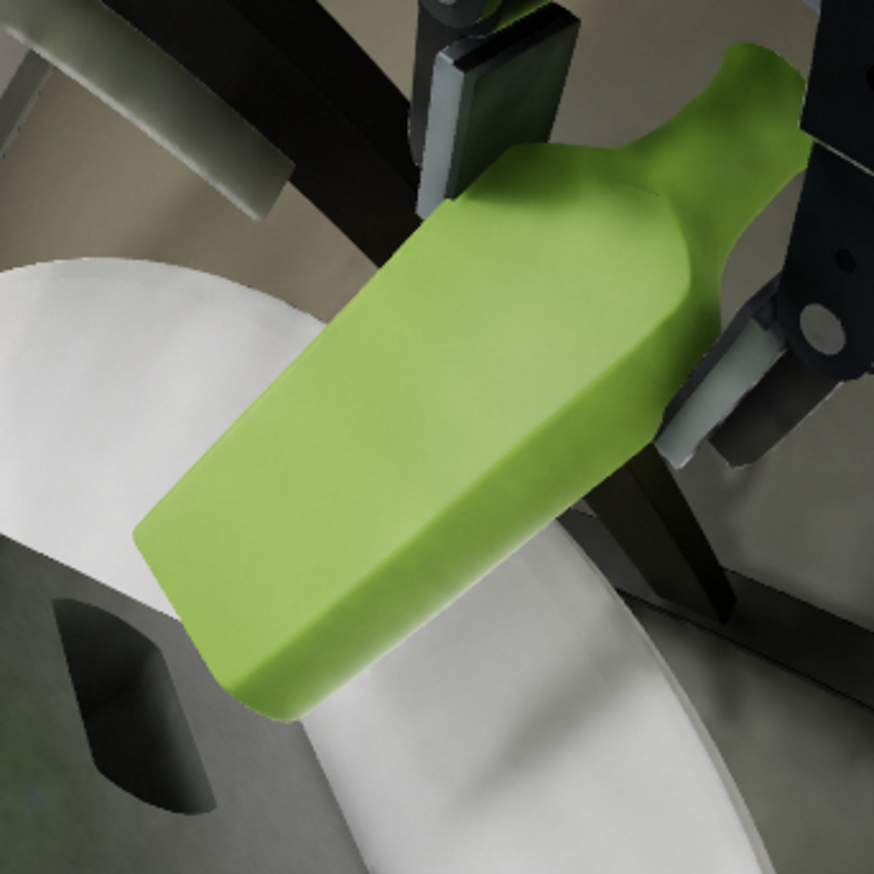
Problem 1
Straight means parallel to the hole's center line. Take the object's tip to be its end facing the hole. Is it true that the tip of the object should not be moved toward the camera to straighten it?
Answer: Yes
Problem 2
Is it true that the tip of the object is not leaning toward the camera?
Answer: No
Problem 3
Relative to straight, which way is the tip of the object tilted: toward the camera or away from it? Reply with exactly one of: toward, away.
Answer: toward
